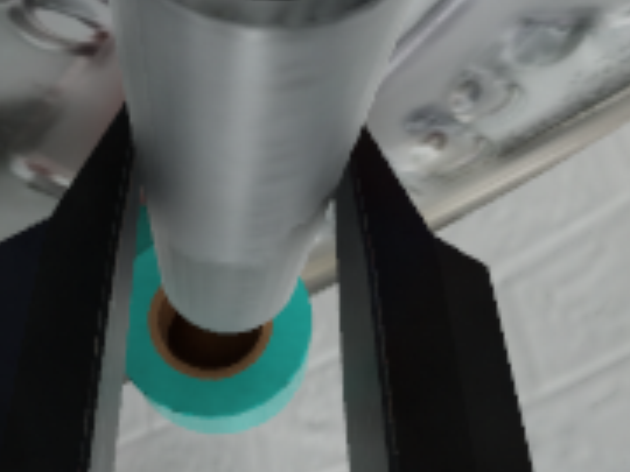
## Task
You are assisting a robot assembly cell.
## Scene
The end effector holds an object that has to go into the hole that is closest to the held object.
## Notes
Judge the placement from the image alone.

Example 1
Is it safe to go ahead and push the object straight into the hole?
No. Swing the object's rear end 4° left and 4° up in the image, pivoting on its leading end. Shift the object 7.6 mm left and 6.1 mm up in the image. Then slide it straight in.
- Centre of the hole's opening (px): (210, 319)
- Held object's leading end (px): (228, 266)
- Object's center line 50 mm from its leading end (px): (236, 186)
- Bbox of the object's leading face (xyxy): [159, 201, 297, 333]
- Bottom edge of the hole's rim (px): (209, 370)
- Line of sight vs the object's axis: 12°
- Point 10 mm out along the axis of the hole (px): (207, 310)

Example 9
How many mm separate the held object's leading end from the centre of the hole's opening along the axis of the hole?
Hard to tell from nearly end-on: roughly 53 to 79 mm. A side view would help.
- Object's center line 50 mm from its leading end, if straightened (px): (211, 162)
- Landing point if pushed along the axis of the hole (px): (241, 344)
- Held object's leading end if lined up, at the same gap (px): (186, 234)
